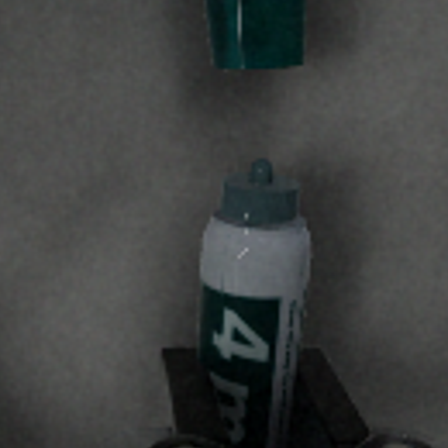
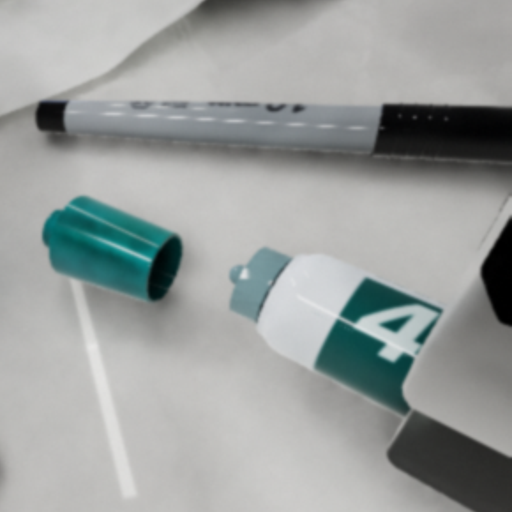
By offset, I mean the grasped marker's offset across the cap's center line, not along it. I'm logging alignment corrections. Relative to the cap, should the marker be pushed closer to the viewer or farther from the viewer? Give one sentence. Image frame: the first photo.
It should be pushed farther from the viewer.
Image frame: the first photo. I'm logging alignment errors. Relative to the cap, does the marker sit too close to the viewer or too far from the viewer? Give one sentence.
It sits too close to the viewer.
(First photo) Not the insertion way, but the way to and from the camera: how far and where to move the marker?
7 mm farther from the camera
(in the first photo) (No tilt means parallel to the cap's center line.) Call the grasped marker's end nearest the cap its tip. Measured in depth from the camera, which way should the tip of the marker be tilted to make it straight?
Away from the camera
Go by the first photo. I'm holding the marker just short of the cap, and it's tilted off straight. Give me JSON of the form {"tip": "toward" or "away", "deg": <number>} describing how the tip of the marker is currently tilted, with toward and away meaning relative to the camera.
{"tip": "toward", "deg": 2}
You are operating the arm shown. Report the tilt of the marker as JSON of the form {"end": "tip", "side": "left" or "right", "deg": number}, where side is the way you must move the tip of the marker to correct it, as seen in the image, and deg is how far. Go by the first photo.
{"end": "tip", "side": "left", "deg": 6}
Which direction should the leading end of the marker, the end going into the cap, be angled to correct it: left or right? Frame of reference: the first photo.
left
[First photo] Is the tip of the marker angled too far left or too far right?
Too far right
